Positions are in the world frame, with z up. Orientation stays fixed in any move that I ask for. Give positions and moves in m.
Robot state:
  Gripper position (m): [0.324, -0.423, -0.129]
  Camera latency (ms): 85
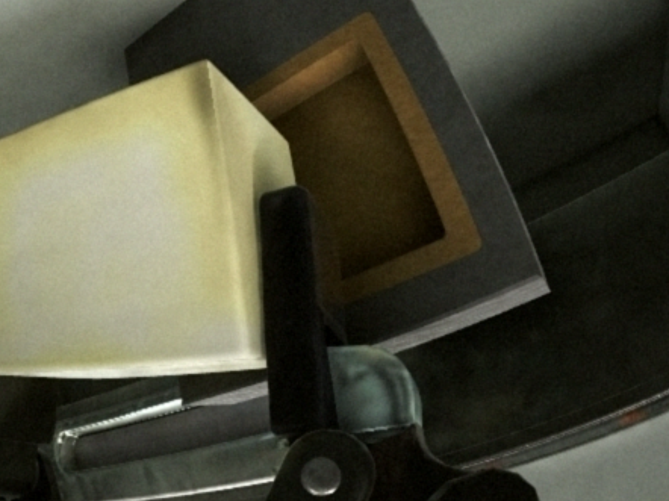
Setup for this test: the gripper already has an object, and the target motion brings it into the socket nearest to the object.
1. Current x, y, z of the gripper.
[0.324, -0.423, -0.129]
